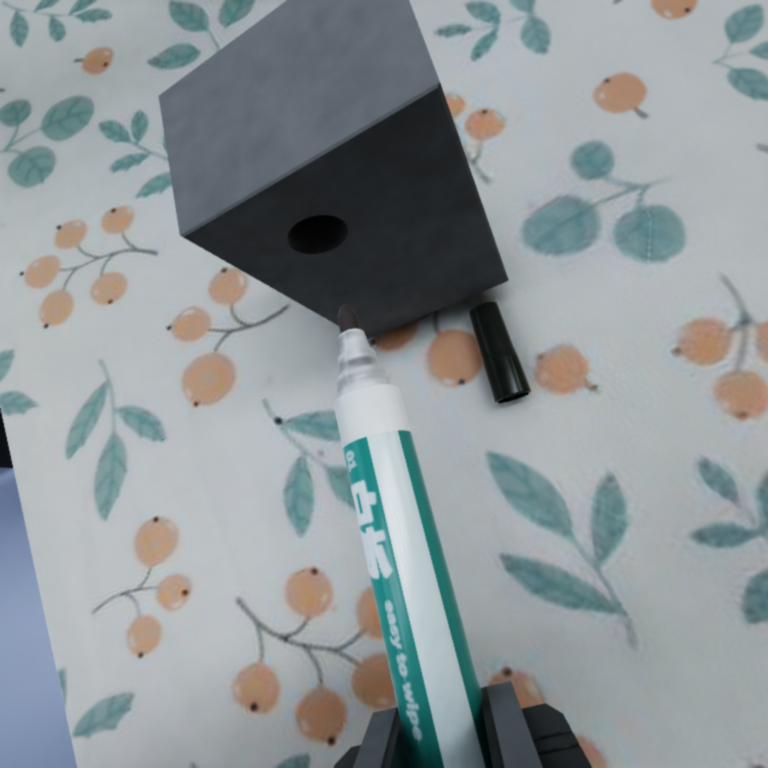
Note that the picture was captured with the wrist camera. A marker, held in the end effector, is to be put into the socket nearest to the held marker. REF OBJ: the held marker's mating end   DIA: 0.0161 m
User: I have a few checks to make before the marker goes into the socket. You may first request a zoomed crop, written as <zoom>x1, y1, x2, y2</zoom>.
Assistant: <zoom>60, 90, 530, 560</zoom>
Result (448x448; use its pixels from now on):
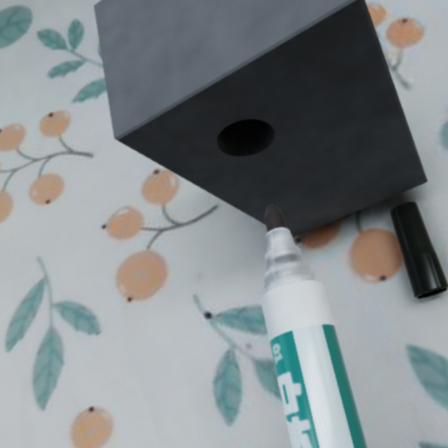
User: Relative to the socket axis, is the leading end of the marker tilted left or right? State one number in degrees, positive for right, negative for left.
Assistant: 1
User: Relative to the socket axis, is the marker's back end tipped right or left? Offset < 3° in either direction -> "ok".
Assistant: ok
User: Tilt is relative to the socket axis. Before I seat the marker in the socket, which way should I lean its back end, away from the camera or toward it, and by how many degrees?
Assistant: Away from the camera, by 4 degrees.
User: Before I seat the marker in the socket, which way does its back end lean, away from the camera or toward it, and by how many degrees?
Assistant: Toward the camera, by 4 degrees.
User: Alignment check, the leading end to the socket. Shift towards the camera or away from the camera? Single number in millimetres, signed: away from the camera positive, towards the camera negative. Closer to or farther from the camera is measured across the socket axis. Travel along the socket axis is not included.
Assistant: 6.8
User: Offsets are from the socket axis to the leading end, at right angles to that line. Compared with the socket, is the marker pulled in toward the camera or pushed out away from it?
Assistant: Pulled in
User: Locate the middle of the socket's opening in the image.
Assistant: [246, 139]
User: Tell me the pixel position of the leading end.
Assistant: [271, 206]
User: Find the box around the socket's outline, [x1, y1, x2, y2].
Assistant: [216, 119, 274, 156]
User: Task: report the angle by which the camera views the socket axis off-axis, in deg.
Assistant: 55°
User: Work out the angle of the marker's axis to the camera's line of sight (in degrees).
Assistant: 60°
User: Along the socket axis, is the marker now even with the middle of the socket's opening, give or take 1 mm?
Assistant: no
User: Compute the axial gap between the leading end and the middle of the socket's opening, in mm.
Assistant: 27.1 mm
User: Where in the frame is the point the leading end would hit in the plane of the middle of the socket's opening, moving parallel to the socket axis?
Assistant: [249, 123]
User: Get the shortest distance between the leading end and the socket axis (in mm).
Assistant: 7.2 mm
